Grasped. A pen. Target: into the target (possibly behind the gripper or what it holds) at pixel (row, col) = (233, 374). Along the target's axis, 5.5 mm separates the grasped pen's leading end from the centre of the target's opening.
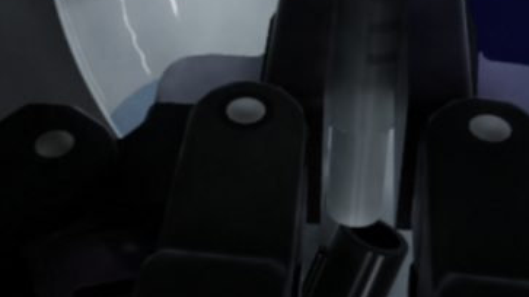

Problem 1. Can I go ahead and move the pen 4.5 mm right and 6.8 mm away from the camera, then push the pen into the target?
No. Tilt the pen's rear end 15 degrees right and 16 degrees away from the camera, pivoting on its leading end. Then make that move, and guide it straight in.
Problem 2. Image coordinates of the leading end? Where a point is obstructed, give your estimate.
(354, 209)
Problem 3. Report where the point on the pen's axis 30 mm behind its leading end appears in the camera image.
(366, 43)
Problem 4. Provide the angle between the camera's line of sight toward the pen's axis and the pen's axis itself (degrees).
51 degrees
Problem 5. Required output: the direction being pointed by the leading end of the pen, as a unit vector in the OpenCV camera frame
[0.02, 0.85, 0.52]
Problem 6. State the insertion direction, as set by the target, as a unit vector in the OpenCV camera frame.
[-0.31, 0.88, 0.36]
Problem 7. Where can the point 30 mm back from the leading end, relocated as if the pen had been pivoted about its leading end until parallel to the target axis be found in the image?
(429, 38)
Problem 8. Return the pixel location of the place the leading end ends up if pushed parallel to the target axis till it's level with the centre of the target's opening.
(341, 238)
